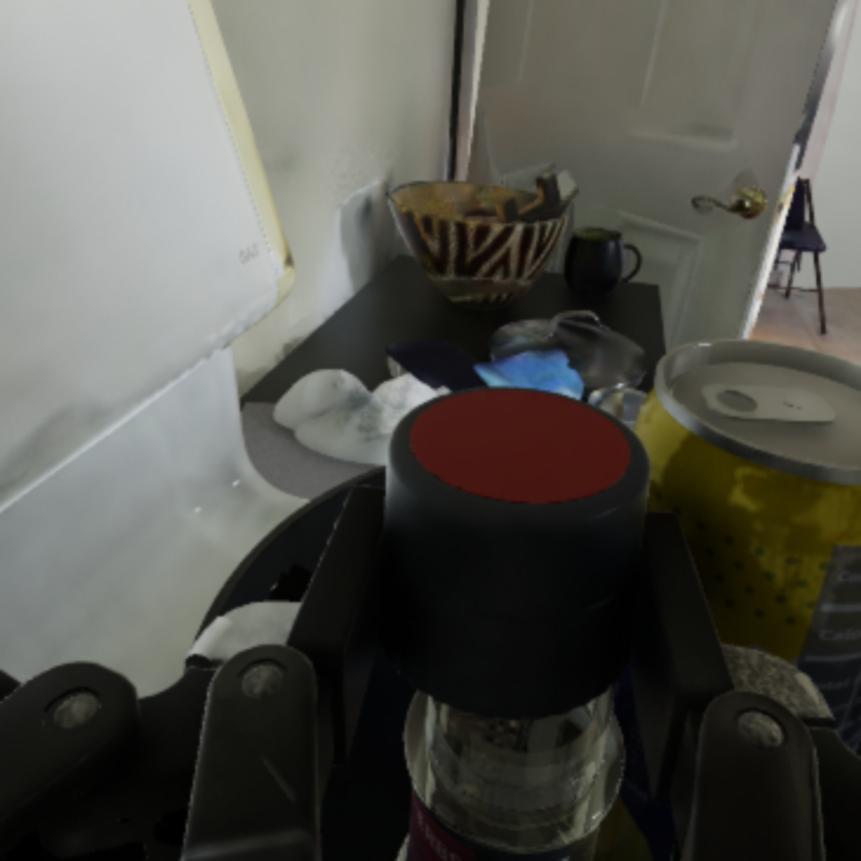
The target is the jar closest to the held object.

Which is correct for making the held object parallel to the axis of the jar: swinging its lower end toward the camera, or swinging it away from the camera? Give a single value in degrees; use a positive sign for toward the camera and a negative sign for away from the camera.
-1
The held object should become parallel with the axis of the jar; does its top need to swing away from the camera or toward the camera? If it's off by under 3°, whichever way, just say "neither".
neither
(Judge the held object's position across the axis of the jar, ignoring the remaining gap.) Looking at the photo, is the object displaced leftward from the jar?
Yes
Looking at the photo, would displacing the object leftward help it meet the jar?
No
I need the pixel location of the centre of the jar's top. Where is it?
[521, 680]
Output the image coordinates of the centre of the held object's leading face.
[504, 611]
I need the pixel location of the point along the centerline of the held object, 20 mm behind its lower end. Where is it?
[512, 513]
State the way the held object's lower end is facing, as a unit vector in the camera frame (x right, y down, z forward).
[-0.06, 0.93, 0.36]
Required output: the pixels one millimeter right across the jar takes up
5.6
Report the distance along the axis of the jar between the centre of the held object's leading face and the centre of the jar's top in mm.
15.3 mm
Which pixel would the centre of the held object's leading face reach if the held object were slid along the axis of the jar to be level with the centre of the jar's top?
[497, 676]
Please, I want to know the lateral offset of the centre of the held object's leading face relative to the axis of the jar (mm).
4.3 mm
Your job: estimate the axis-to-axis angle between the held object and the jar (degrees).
1°
